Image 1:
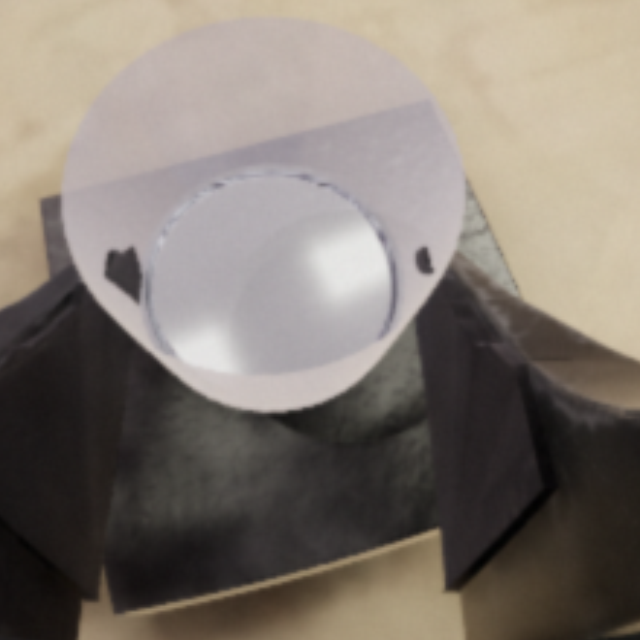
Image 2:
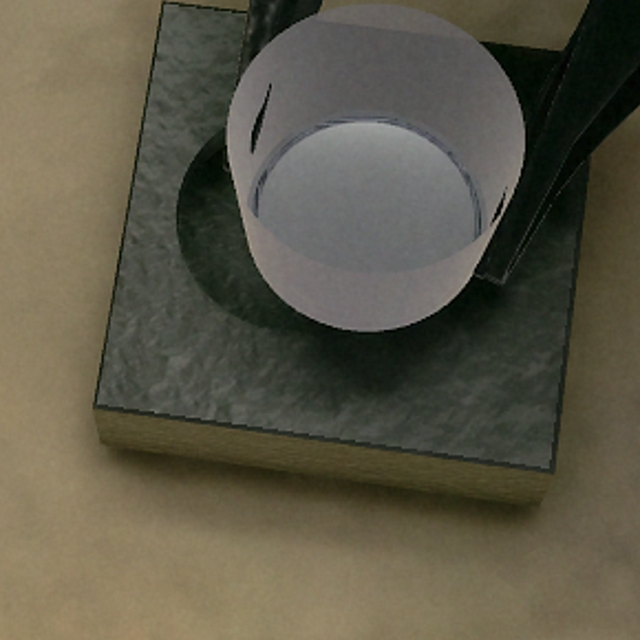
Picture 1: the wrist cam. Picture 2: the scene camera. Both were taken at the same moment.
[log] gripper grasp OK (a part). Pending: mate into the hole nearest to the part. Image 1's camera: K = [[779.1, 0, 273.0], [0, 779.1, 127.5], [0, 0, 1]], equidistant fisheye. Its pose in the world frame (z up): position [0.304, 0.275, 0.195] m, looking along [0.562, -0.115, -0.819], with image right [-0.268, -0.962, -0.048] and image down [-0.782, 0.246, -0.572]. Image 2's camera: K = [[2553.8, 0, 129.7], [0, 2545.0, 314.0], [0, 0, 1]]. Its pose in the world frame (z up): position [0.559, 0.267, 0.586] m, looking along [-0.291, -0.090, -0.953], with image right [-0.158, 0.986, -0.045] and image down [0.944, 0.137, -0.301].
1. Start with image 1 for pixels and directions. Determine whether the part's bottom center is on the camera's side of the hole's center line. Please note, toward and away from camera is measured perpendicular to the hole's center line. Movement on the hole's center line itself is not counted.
no
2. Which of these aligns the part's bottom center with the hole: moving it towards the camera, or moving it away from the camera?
towards
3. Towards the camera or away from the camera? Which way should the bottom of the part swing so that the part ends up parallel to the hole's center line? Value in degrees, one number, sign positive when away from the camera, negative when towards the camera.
-3
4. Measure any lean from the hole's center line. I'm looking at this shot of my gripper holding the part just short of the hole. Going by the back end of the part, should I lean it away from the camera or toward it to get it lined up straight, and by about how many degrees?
Away from the camera, 3°
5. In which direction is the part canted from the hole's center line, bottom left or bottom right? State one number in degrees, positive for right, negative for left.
-1
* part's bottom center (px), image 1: (271, 283)
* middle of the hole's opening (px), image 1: (350, 319)
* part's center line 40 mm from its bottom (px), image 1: (263, 191)
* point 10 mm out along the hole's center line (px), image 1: (352, 302)
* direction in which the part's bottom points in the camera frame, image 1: [0.03, 0.53, 0.85]
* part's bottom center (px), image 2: (365, 221)
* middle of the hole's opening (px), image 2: (297, 216)
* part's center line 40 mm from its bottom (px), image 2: (374, 147)
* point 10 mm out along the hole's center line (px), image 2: (298, 202)
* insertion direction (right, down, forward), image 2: [0.04, 0.30, 0.95]
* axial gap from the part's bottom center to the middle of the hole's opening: 1.9 cm
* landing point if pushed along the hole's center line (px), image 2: (362, 248)
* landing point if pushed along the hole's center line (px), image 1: (275, 316)
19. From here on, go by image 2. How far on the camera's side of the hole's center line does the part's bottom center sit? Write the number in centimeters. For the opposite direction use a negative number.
0.6
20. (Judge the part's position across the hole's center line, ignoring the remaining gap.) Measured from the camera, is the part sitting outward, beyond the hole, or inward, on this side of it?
Inward
